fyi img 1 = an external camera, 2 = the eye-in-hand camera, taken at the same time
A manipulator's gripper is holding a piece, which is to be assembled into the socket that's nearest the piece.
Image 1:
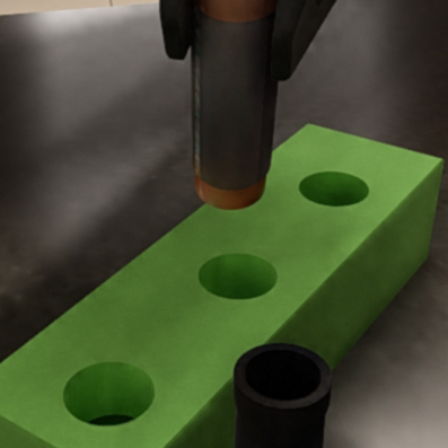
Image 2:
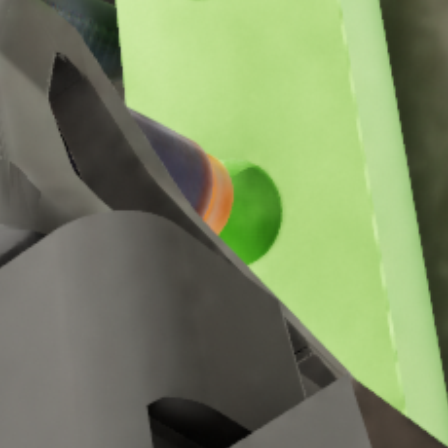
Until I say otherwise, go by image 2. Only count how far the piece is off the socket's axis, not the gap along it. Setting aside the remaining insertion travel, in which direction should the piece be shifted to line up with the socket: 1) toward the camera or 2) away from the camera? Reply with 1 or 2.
2

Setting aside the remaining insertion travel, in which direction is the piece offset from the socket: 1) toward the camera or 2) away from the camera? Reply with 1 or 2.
1

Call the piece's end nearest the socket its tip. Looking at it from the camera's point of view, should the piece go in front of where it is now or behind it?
behind

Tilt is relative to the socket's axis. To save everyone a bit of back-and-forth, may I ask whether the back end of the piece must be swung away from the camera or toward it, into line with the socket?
Toward

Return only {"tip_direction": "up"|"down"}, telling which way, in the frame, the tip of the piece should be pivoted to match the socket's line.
{"tip_direction": "up"}

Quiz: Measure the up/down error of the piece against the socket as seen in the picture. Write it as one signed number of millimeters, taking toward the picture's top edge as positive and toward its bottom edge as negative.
+0.9 mm
